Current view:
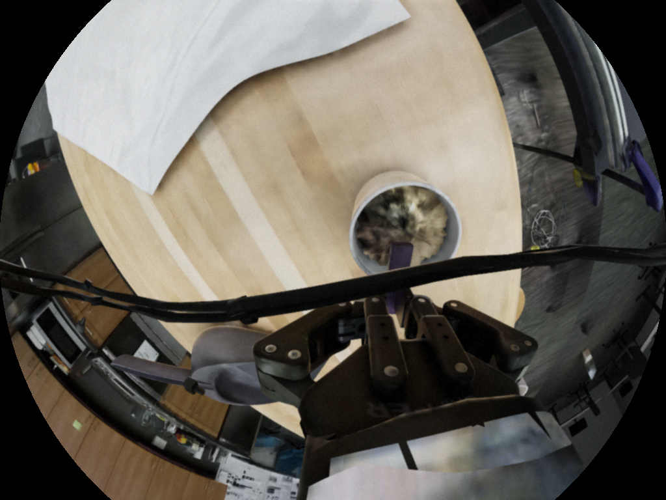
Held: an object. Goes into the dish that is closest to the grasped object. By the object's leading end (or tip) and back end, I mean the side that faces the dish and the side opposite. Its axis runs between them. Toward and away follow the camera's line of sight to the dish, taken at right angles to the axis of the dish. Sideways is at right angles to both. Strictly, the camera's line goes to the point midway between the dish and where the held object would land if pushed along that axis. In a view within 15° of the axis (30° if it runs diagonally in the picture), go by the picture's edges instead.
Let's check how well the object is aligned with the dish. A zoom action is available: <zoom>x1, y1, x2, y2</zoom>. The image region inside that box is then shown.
<zoom>250, 100, 530, 380</zoom>
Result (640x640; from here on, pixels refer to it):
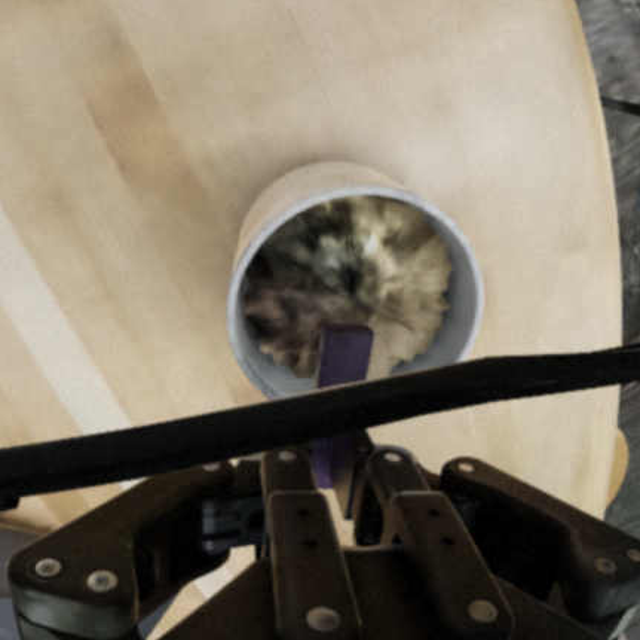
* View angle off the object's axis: 30°
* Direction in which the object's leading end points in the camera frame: [0.09, -0.37, 0.93]
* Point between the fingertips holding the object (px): (310, 426)
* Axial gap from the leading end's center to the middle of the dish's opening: 12.7 mm
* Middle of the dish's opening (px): (360, 318)
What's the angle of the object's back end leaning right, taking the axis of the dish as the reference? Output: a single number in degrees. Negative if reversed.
+3
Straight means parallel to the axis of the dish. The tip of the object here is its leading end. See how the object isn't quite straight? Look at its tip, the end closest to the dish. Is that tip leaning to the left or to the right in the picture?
Left
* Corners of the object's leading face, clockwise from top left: (322, 321), (369, 325), (338, 477), (297, 475)
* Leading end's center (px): (332, 405)
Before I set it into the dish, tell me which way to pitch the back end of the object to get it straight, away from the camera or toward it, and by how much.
Away from the camera by 7°
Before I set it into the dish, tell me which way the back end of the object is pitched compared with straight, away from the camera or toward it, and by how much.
Toward the camera by 7°
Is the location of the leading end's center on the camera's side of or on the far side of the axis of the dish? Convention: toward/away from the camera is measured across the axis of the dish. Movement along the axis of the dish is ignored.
Far side
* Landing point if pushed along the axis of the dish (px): (326, 382)
